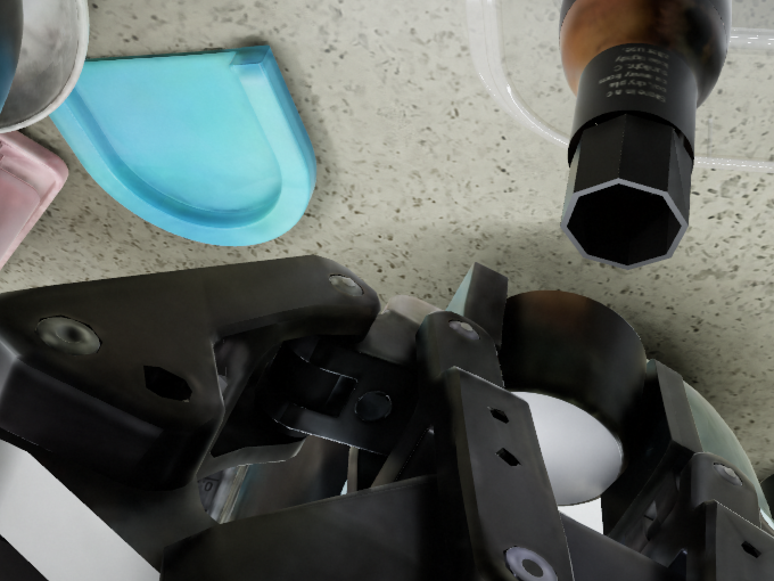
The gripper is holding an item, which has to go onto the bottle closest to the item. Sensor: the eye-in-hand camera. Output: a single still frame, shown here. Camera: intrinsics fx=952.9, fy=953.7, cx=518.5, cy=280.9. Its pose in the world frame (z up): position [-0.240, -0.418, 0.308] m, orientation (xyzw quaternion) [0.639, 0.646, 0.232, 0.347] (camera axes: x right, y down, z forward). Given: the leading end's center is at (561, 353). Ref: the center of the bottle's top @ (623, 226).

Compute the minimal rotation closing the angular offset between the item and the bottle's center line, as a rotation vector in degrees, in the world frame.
[-4, 8, 0]
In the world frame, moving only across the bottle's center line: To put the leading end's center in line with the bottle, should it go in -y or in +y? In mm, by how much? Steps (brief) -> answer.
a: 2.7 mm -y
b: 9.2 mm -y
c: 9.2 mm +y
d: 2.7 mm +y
Move right ≈ 9.2 mm, along [0.09, 1.00, 0.00]
Move away from the camera ≈ 0.3 mm, along [1.00, -0.09, 0.00]
y: 9.2 × 1.0 + 0.3 × -0.09 = 9.2 mm
So: c
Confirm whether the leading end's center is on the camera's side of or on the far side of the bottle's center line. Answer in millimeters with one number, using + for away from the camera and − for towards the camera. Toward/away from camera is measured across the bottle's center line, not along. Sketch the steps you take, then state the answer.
Leading end at (561, 353), bottle at (623, 226)
Gap along the axis ≈ 37.3 mm
Pushed straight on, it lands at (581, 220)
Its miss has a component of 1.0 px towards the camera
Scale that way ≈ 3.19 px/mm
Offset = 1.0 / 3.19 = 0.3 mm
So: -0.3
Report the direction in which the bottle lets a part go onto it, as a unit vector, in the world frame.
[0.00, 0.00, -1.00]
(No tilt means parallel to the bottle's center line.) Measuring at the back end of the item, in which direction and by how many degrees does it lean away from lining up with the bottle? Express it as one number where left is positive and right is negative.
+5°
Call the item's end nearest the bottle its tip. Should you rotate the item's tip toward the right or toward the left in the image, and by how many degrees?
Toward the left, 5°
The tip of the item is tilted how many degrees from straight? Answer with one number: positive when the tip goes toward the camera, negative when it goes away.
-7°
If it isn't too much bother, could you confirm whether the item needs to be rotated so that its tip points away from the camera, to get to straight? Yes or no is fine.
No
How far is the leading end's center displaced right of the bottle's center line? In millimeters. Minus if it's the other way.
-9.2
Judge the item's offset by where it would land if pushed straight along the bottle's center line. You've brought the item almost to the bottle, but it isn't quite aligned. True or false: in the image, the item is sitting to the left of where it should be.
True
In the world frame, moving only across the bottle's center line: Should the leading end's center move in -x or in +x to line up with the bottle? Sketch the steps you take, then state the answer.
Move right ≈ 9.2 mm, along [0.09, 1.00, 0.00]
Move away from the camera ≈ 0.3 mm, along [1.00, -0.09, 0.00]
x: 9.2 × 0.09 + 0.3 × 1.0 = 1.1 mm
So: +x
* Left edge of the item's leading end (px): (478, 336)
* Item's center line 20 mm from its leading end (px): (539, 430)
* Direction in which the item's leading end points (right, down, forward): [0.23, -0.64, 0.73]
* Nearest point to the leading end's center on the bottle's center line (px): (607, 361)
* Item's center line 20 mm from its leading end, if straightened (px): (548, 440)
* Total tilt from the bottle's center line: 9°
